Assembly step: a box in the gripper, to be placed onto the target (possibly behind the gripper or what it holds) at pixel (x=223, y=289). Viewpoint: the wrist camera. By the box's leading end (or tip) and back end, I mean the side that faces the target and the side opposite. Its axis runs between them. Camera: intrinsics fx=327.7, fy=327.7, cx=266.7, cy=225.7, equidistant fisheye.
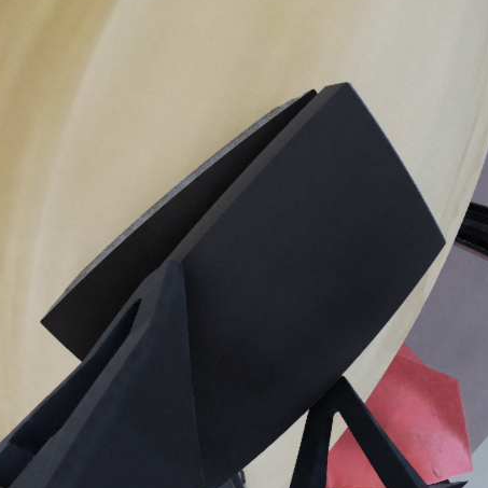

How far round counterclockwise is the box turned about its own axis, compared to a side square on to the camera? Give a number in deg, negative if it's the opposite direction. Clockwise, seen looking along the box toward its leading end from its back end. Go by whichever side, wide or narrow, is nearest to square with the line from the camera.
+17
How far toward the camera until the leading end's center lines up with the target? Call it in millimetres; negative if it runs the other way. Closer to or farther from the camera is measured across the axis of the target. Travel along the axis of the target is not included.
+8.0
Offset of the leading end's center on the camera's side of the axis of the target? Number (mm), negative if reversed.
-8.0
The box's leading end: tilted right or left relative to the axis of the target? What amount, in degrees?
Left, 11°
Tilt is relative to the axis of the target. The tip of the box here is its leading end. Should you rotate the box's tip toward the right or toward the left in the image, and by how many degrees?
Toward the right, 11°
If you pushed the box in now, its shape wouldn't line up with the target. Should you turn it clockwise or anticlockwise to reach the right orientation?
Turn it clockwise.
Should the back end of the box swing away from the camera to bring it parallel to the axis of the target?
No
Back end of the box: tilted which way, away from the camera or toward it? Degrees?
Away from the camera, 3°
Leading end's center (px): (253, 328)
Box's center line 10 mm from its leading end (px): (263, 342)
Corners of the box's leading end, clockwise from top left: (325, 85), (425, 235), (207, 472), (46, 410)
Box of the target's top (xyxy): [38, 86, 412, 427]
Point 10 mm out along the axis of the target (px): (225, 300)
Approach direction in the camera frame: [-0.19, -0.24, 0.95]
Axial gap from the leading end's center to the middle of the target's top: 22.4 mm
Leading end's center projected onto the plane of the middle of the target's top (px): (245, 301)
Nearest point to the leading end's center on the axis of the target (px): (228, 315)
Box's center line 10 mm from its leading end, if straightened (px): (257, 342)
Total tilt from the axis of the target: 12°
